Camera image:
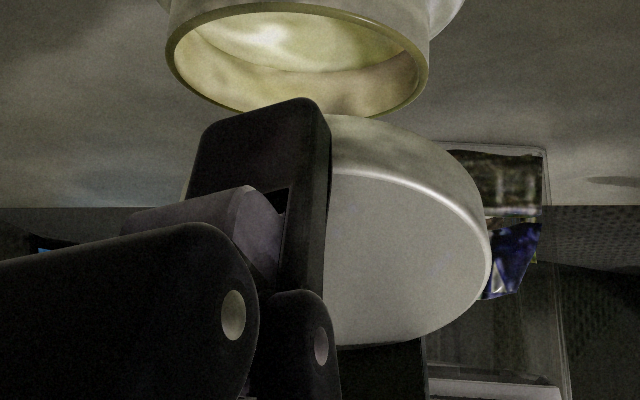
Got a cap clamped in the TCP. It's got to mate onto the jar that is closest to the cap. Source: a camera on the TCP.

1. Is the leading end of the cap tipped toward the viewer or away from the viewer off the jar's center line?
Away

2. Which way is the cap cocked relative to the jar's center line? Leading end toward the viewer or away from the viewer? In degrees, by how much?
Away, 28°

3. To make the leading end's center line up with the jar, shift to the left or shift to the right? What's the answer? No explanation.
Left

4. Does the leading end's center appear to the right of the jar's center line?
Yes

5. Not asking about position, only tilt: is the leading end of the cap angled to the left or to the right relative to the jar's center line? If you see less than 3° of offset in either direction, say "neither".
neither

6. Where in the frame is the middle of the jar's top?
(297, 79)

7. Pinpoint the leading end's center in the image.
(330, 228)

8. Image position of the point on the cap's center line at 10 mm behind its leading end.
(328, 266)

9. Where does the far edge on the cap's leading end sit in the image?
(320, 304)

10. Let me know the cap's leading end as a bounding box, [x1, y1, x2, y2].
[180, 113, 481, 305]

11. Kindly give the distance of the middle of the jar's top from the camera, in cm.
13.5 cm

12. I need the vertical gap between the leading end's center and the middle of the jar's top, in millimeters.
34.2 mm

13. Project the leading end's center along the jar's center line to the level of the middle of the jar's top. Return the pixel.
(339, 81)

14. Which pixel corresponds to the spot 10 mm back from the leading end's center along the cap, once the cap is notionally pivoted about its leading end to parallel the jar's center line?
(327, 274)

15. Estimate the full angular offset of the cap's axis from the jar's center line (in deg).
28°
